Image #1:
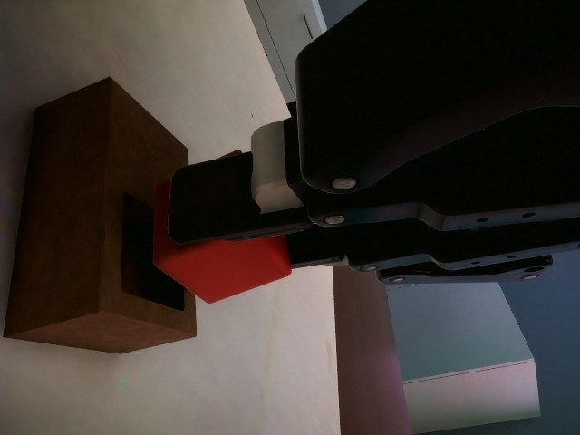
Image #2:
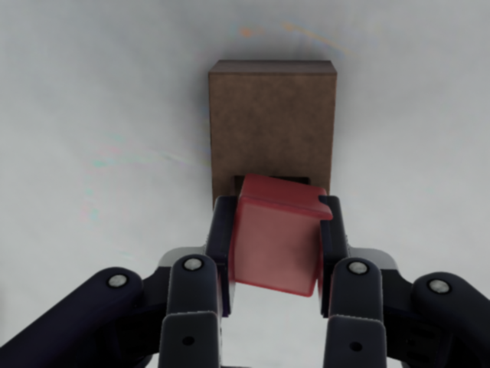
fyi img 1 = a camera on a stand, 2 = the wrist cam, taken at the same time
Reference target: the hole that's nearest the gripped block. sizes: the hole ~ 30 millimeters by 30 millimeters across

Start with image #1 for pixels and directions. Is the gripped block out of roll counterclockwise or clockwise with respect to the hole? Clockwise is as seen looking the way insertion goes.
Clockwise
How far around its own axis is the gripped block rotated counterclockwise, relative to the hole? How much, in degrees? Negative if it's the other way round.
-11
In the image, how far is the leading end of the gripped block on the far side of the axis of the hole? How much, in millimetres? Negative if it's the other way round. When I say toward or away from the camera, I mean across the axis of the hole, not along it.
4
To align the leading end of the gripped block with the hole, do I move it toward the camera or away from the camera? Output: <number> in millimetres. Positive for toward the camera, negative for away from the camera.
4
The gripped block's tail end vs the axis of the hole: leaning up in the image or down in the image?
Up
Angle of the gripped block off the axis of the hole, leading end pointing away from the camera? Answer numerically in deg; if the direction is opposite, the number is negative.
-3
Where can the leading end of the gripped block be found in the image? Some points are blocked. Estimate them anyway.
x=181, y=246
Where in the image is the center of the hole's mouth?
x=155, y=254
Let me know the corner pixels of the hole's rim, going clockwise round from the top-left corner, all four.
x=123, y=190, x=181, y=226, x=184, y=312, x=120, y=291
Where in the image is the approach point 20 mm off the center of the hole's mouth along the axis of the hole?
x=214, y=237
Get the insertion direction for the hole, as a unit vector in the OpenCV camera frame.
[-0.93, 0.27, 0.25]
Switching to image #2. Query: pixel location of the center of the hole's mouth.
x=269, y=212
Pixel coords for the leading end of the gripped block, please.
x=277, y=216
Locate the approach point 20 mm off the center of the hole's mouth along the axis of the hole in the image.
x=267, y=237
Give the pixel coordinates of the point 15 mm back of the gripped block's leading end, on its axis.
x=277, y=232
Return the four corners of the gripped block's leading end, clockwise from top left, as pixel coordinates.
x=246, y=171, x=326, y=187, x=307, y=260, x=231, y=244
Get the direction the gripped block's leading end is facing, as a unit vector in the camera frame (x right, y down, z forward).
[0.07, -0.28, 0.96]
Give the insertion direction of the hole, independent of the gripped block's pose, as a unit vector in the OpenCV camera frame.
[0.08, -0.38, 0.92]
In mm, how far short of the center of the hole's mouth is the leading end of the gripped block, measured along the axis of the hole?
7 mm
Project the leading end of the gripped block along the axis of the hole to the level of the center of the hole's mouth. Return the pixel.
x=278, y=208
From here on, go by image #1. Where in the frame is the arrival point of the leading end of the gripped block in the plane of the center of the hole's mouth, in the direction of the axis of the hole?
x=161, y=251
